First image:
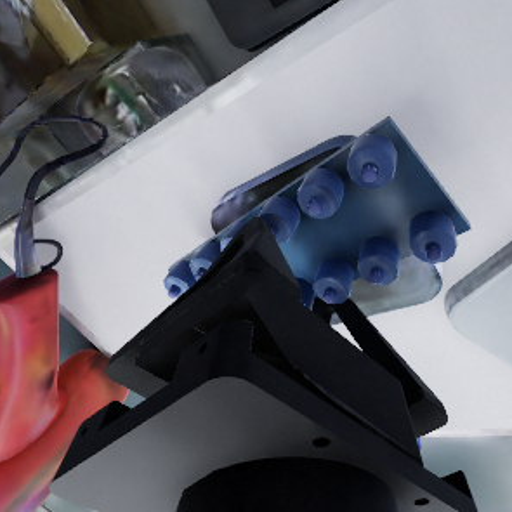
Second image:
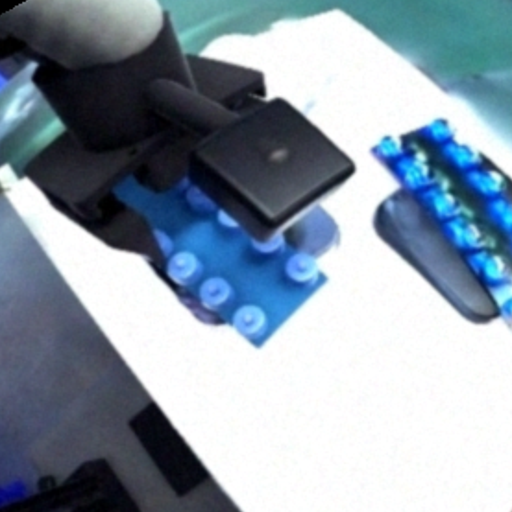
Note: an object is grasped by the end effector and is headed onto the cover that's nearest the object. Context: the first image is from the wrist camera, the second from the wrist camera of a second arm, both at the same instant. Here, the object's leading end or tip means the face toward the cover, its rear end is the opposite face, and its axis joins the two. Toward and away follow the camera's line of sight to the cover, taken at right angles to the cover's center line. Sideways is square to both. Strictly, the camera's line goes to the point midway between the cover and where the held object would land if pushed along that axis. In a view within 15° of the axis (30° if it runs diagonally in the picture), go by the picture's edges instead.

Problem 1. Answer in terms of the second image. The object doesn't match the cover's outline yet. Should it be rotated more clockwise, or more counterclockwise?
It should be rotated more clockwise.
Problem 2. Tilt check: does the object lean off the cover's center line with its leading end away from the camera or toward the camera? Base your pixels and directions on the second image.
away
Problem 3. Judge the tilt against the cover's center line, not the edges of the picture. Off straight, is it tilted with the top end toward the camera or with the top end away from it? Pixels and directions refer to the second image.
Top toward
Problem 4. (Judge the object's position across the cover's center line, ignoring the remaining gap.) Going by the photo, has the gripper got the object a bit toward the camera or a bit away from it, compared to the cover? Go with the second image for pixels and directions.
A bit toward the camera, 5.4 mm.
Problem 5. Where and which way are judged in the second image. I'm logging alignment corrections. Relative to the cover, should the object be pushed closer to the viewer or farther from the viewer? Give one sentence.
It should be pushed farther from the viewer.
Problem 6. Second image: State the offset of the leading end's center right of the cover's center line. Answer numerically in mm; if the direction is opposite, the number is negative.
-20.7
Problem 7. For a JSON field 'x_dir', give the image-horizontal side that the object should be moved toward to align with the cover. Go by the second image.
right
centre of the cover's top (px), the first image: (321, 254)
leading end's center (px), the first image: (293, 246)
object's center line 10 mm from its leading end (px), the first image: (288, 258)
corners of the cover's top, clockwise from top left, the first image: (197, 215), (359, 133), (453, 297), (295, 336)
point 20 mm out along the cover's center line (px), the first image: (314, 278)
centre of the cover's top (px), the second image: (229, 226)
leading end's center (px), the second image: (199, 238)
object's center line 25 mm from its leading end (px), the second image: (189, 223)
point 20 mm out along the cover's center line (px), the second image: (223, 214)
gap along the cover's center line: 16.4 mm
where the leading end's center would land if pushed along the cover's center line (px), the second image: (205, 246)
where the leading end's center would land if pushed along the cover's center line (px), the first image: (300, 229)
